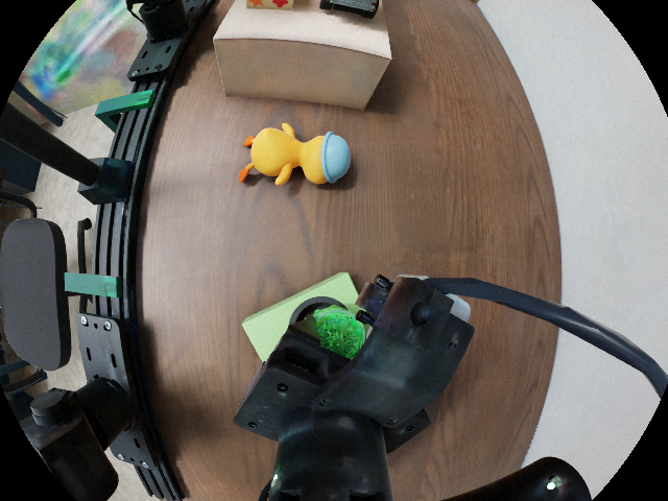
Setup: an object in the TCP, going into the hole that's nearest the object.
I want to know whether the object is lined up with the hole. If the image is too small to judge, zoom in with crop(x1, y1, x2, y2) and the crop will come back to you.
crop(280, 280, 390, 390)
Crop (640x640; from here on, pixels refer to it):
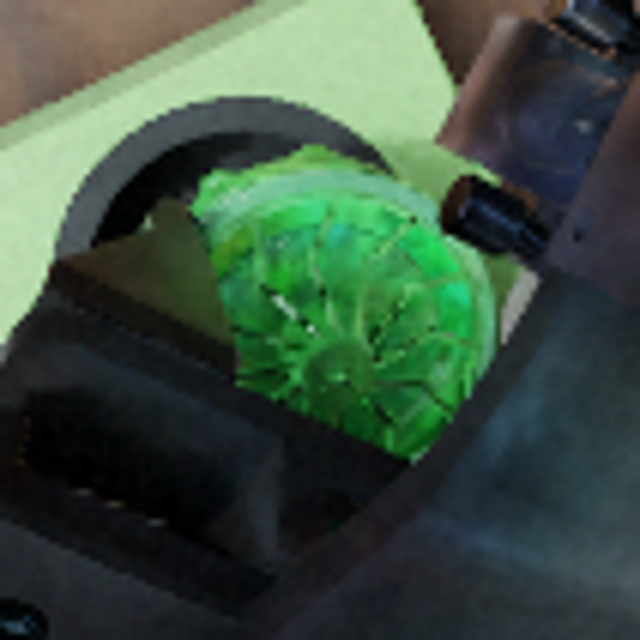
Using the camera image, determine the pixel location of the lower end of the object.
[301, 296]
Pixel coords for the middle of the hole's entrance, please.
[242, 284]
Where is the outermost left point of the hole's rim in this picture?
[84, 289]
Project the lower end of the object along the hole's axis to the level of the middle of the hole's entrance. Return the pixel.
[281, 273]
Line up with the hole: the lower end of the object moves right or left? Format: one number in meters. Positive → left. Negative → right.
0.007
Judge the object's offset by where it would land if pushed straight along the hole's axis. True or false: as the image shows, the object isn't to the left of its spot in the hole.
True
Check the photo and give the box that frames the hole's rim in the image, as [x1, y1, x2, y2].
[84, 130, 394, 431]
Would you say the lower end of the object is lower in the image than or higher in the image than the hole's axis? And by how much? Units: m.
Higher, 0.002 m
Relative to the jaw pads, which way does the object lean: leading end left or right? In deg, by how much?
0°
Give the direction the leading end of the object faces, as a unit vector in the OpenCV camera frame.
[-0.16, 0.00, 0.99]
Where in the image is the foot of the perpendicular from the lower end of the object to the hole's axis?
[259, 308]
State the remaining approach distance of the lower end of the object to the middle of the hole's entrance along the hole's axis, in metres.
Hard to tell at this size: roughly 0.007 to 0.033 m. A closer look would help.
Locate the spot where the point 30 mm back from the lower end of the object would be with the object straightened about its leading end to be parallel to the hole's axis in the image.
[346, 347]
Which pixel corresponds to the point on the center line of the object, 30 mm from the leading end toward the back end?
[333, 364]
